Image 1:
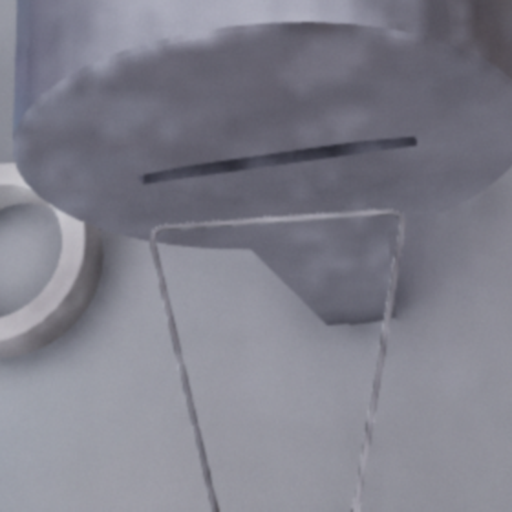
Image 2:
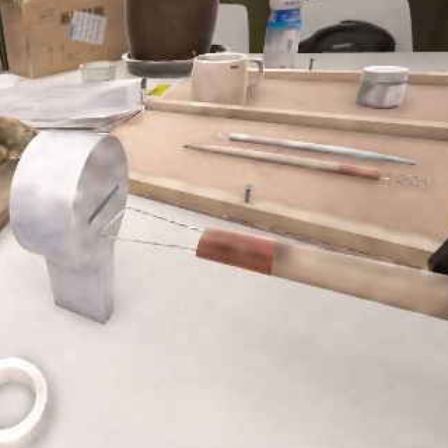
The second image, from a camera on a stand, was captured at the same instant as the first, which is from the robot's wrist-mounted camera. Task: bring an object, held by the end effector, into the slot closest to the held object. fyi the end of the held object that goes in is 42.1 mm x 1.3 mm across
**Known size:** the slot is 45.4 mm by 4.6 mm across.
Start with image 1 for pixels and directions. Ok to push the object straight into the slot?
No. Twist the object 8° anticlockwise, as seen from its rear end. Shift the object 9.7 mm nearer to the camera. Then slide it straight in.
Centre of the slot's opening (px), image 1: (274, 159)
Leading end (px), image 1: (276, 216)
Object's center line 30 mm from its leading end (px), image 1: (284, 395)
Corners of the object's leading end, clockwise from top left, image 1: (152, 223), (401, 206), (401, 208), (153, 225)
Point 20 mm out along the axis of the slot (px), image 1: (282, 278)
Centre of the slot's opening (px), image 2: (104, 202)
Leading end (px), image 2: (112, 220)
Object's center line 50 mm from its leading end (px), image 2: (202, 241)
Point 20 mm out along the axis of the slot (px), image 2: (137, 209)
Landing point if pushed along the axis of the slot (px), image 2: (103, 217)
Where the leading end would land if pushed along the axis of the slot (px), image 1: (274, 184)

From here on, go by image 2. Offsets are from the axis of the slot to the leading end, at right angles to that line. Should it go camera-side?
Yes.

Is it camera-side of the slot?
No.
